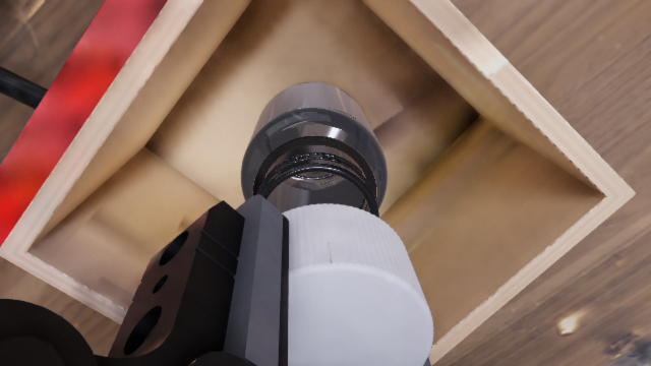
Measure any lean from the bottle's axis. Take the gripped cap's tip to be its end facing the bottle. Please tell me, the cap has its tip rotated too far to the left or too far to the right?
Too far to the left.
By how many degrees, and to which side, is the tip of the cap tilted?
3° to the left
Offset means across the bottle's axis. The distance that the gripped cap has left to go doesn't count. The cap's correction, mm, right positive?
-0.7 mm
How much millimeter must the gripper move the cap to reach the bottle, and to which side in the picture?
0.7 mm to the left
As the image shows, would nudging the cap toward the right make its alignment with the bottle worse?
Yes
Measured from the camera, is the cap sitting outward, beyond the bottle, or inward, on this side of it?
Outward
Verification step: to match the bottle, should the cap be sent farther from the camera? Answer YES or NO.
NO
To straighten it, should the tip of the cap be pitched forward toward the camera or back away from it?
The tip should be pitched back away from the camera.
